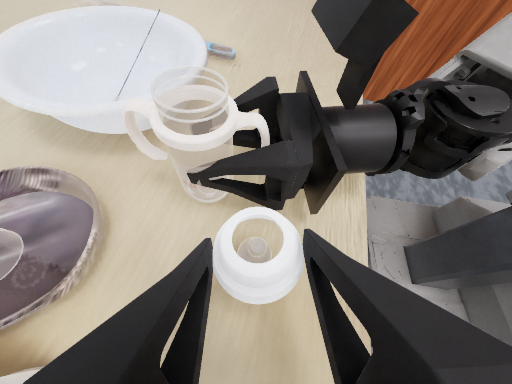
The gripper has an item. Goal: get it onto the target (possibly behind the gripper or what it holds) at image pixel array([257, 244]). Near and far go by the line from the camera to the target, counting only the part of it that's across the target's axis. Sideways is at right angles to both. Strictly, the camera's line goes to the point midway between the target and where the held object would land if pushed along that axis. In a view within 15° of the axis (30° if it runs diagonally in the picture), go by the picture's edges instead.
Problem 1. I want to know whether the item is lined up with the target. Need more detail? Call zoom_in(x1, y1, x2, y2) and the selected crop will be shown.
zoom_in(190, 190, 340, 340)
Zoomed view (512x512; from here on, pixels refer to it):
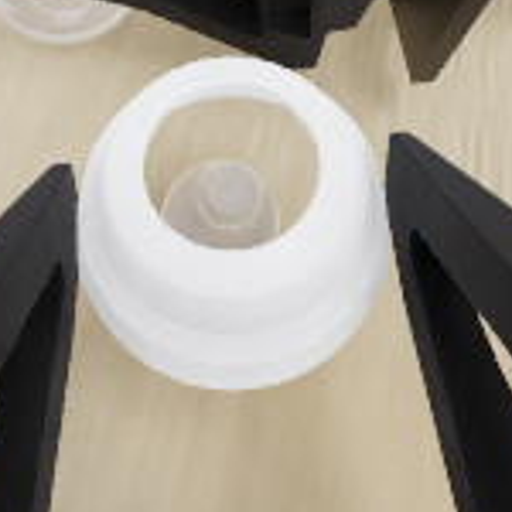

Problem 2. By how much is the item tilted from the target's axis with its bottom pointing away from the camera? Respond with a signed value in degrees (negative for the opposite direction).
-3

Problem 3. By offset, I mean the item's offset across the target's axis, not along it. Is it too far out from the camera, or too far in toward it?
Too far in toward the camera, 6.9 mm.

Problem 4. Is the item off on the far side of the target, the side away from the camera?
No
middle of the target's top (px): (231, 186)
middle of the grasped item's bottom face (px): (232, 217)
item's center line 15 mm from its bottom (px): (231, 183)
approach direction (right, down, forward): [-0.09, 0.51, 0.86]
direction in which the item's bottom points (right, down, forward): [0.01, 0.59, 0.81]
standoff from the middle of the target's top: 6.6 mm
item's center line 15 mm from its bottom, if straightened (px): (241, 193)
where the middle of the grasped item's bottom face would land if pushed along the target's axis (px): (228, 226)
